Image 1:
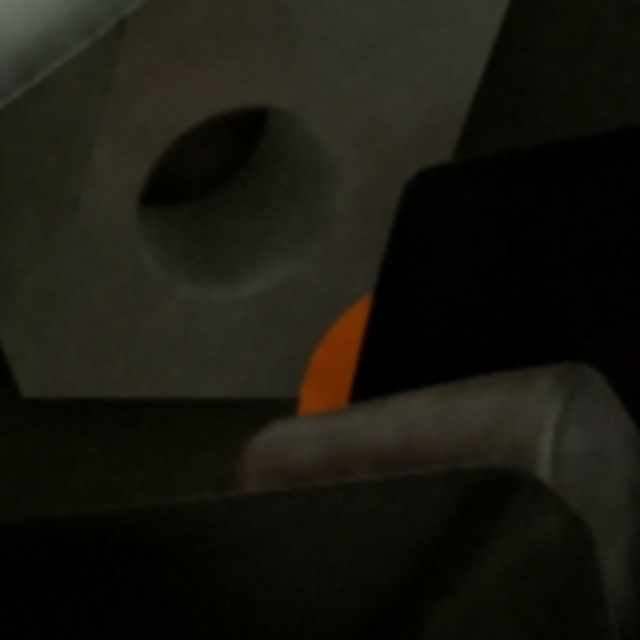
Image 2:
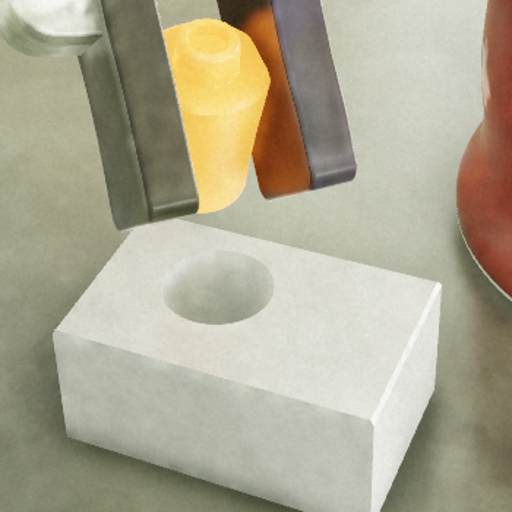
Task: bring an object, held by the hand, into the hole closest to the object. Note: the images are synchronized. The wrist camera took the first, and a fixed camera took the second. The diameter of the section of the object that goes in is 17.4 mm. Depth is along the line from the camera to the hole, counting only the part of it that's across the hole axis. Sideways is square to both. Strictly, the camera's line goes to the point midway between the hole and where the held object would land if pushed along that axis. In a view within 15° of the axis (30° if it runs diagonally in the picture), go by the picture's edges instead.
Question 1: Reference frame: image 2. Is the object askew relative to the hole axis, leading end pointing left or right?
Left

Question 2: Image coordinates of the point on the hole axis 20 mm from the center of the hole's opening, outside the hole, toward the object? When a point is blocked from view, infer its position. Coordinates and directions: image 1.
[340, 334]

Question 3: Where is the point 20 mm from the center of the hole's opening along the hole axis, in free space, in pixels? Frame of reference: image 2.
[212, 187]

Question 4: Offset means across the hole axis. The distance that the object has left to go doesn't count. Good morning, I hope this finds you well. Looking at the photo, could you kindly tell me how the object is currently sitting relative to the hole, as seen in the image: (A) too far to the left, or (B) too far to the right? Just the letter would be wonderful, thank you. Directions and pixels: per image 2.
A

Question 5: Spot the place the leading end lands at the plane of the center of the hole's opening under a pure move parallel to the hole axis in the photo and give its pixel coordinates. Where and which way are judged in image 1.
[263, 225]

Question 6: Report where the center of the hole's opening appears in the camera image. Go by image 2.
[217, 286]

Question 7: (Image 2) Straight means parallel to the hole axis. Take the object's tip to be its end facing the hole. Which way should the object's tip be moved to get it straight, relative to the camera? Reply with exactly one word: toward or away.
toward

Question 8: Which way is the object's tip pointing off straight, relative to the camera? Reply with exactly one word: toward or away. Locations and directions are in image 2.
away

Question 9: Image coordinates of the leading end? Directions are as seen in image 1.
[385, 383]

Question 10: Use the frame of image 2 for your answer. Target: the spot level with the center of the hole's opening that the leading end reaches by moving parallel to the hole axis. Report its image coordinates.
[202, 293]

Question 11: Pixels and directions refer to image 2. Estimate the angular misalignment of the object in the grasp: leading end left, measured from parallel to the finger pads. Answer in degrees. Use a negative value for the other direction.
-2.2

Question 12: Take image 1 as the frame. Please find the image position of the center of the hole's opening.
[241, 205]

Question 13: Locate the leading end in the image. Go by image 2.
[195, 173]

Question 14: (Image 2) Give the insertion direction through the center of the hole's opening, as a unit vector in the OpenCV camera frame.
[0.05, 0.81, 0.58]

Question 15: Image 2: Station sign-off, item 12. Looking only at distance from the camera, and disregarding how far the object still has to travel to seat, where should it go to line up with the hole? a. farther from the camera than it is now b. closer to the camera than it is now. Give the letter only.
a

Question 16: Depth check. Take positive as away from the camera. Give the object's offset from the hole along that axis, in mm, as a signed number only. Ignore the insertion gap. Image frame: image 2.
-1.5
